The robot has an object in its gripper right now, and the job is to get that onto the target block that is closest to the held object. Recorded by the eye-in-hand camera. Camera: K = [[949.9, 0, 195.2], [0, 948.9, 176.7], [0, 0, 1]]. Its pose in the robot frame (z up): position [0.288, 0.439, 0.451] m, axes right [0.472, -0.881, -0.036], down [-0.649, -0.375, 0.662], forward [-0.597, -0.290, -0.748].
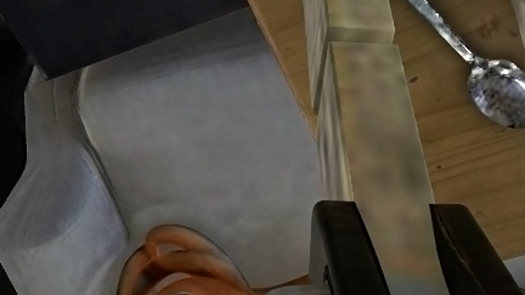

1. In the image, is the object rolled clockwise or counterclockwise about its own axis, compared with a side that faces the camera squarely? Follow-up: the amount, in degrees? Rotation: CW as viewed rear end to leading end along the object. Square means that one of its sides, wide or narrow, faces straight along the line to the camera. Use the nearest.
15.3 degrees clockwise
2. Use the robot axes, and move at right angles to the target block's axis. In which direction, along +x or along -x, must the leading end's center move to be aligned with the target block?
+x
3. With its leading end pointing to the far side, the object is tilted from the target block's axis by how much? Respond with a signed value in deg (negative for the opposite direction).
1.4
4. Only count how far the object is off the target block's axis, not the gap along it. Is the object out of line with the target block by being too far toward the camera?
No
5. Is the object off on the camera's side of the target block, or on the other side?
the other side
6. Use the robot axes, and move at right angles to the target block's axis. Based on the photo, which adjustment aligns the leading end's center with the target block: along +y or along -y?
+y
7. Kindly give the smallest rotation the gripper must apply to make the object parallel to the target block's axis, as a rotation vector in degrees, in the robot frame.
[1, -1, 0]
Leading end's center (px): [355, 89]
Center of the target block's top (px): [352, 74]
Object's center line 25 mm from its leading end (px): [366, 159]
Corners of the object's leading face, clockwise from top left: [328, 39], [398, 43], [380, 135], [315, 132]
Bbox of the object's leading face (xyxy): [315, 39, 398, 135]
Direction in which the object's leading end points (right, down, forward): [0.04, -0.64, 0.76]
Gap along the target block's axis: 3.2 mm
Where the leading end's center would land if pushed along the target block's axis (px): [354, 80]
